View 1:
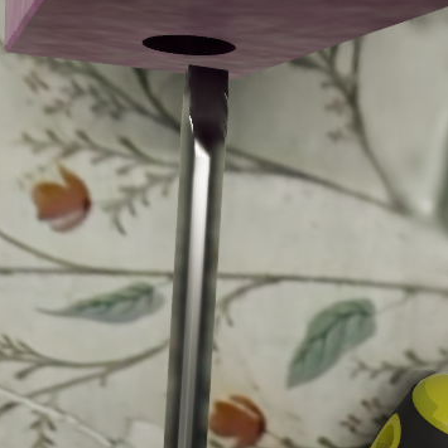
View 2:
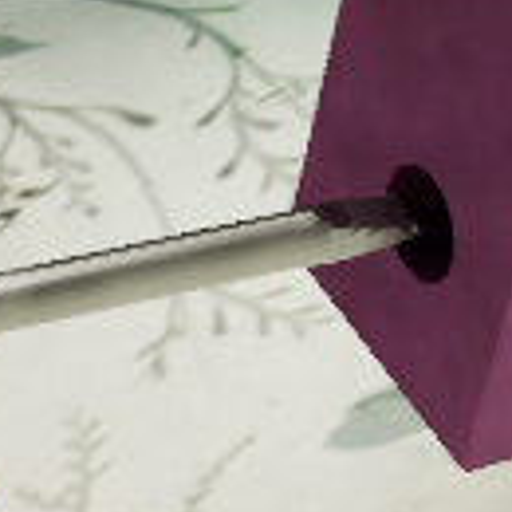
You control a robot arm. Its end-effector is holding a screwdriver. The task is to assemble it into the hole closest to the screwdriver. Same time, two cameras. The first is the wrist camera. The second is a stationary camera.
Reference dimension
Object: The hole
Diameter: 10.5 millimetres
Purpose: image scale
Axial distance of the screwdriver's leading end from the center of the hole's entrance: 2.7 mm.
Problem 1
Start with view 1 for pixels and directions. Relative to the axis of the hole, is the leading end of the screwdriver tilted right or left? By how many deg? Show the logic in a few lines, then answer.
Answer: Leading end at (207, 67)
30 mm back along its center line: (191, 340)
If it were straight, that would be at (198, 340)
The difference has a component of 6.4 px left
At about 9.11 px/mm, that's 6.4 / 9.11 = 0.7 mm
Its back end leans asin(0.7 / 30) = 1° that way, so its leading end points right
Answer: 1° right
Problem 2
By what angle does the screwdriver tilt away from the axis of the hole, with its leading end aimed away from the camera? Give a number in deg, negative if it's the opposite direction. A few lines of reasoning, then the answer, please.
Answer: If it were straight, the screwdriver would be seen about 80° from end-on
It's seen about 79° from end-on
Its back end leans 80 - 79 = 1° closer to the camera, so its leading end points farther from the camera
Answer: 1
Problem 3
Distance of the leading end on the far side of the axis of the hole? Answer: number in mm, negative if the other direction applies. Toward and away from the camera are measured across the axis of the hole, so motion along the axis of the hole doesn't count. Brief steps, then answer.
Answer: View 1: leading end at (207, 67), hole at (189, 45)
View 2: leading end at (406, 215), hole at (419, 223)
Let g be the gap along the axis, d the offset away from view 1's camera, and s the offset to the right in view 1
s ≈ 2.1 mm
In view 1 it looks 2.2 mm out along the axis: 0.98 g + 0.21 d = 2.2
In view 2 it looks -1.0 mm across the axis (down is positive): 0.89 d + 0.45 s = -1.0
Solving: g = 2.7 mm, d = -2.2 mm
Answer: -2.2
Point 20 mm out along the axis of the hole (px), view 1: (183, 224)
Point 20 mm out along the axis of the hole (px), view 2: (215, 274)
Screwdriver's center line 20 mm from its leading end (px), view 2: (196, 260)
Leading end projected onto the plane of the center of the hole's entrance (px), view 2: (433, 208)
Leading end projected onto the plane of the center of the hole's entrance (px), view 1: (208, 42)
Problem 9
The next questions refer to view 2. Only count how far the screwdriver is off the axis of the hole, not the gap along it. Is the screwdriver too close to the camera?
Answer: Yes.
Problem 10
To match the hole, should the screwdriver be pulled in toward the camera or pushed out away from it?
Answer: Pushed out
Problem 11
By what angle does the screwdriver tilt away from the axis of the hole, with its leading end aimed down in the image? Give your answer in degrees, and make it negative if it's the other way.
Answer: 1
